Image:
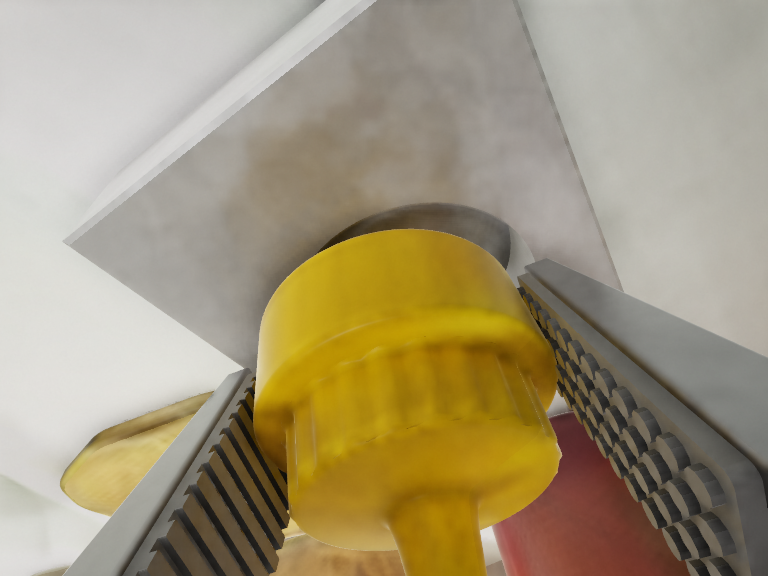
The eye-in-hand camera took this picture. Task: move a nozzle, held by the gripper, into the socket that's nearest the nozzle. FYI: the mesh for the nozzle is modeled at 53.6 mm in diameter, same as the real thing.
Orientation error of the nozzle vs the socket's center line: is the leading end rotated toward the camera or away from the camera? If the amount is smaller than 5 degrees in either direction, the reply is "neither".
neither
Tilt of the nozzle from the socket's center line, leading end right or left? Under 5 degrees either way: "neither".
neither
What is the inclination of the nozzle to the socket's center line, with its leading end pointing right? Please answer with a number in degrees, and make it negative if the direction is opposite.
-1
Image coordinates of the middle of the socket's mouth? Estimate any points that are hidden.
[417, 314]
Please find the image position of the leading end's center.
[391, 335]
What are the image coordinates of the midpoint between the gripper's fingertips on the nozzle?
[402, 367]
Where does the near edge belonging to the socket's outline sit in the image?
[394, 207]
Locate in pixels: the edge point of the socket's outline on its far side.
[433, 388]
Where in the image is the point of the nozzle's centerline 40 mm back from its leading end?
[439, 540]
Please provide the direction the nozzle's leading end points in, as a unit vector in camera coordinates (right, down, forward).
[-0.16, -0.65, 0.75]
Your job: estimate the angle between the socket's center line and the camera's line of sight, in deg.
44 degrees
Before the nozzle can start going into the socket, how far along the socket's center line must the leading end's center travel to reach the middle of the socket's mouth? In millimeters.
5.1 mm
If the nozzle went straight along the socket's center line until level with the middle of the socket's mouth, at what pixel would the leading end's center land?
[388, 319]
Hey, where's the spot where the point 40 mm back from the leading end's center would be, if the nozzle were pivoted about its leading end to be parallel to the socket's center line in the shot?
[433, 536]
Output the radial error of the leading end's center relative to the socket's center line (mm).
6.5 mm
